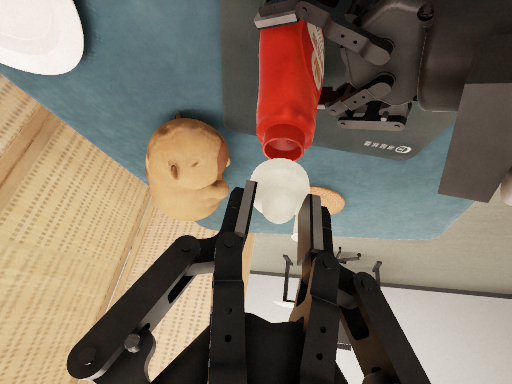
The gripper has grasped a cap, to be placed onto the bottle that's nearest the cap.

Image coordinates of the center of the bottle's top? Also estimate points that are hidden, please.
(282, 151)
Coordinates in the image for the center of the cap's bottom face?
(279, 183)
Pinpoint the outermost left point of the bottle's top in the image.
(261, 149)
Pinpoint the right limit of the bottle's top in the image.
(304, 153)
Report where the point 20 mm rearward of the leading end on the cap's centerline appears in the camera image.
(278, 202)
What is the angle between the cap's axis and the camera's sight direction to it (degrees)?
33
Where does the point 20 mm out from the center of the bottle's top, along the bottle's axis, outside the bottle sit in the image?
(280, 175)
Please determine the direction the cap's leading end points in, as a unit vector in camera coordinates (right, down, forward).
[0.09, -0.57, 0.81]
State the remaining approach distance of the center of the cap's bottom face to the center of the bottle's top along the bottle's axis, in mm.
26.6 mm
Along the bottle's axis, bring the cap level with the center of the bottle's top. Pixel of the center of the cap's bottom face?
(282, 151)
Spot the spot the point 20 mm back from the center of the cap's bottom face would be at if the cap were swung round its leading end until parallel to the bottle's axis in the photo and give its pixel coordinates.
(276, 211)
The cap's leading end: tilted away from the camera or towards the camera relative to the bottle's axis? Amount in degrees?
28 degrees away
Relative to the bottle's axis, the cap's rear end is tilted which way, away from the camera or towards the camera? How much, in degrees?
28 degrees towards
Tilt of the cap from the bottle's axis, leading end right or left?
left
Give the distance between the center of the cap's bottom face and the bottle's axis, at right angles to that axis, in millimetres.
0.1
